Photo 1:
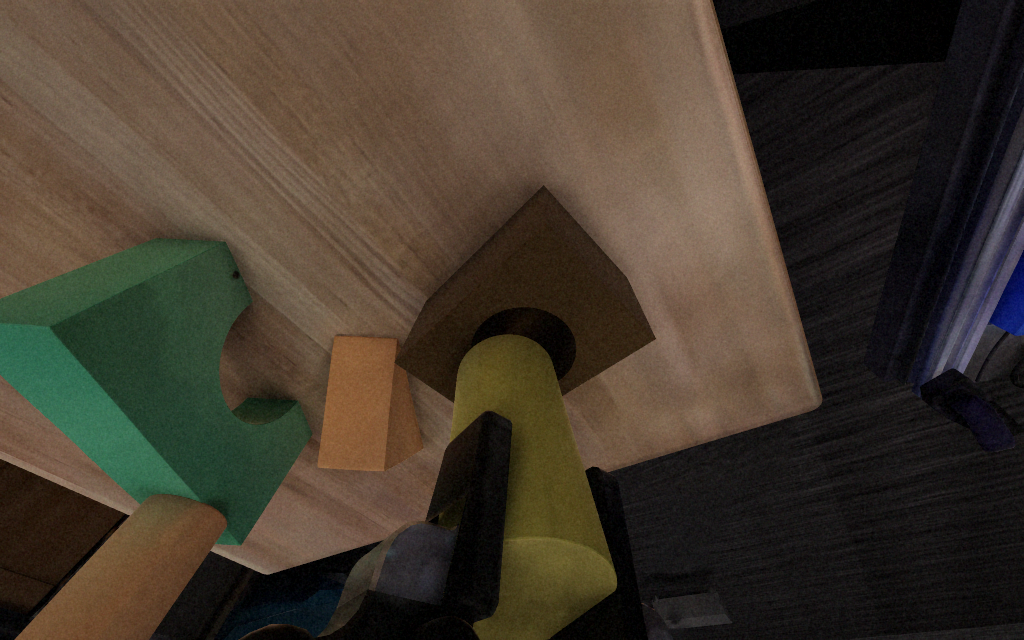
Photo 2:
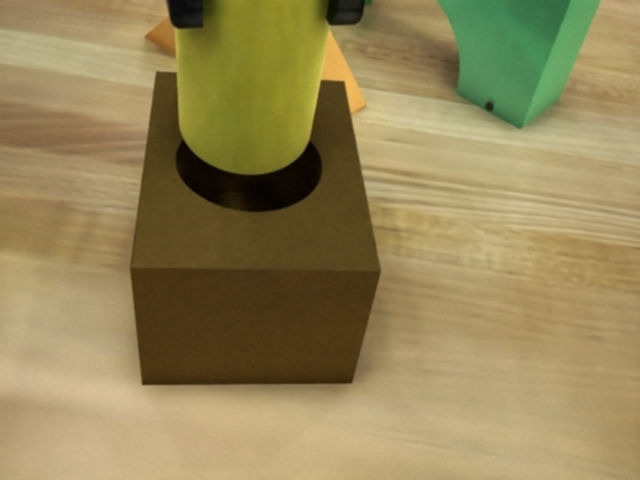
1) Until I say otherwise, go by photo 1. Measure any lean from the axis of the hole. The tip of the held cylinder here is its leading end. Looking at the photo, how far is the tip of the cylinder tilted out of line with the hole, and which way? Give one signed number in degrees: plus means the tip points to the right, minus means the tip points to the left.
-7°
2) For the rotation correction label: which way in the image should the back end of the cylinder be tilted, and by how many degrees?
Left, 7°
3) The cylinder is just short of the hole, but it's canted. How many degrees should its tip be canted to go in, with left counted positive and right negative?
-7°
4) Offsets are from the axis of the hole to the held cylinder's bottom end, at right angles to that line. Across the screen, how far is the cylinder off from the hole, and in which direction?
6 mm to the left
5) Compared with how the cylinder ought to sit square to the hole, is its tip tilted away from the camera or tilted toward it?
Away from the camera
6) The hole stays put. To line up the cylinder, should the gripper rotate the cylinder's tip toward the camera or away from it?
Rotate the tip 9° toward the camera.
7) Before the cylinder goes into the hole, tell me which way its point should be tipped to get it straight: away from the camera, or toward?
Toward
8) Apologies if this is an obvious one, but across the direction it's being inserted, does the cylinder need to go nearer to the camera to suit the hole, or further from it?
nearer
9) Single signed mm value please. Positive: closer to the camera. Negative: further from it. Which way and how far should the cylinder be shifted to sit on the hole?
9
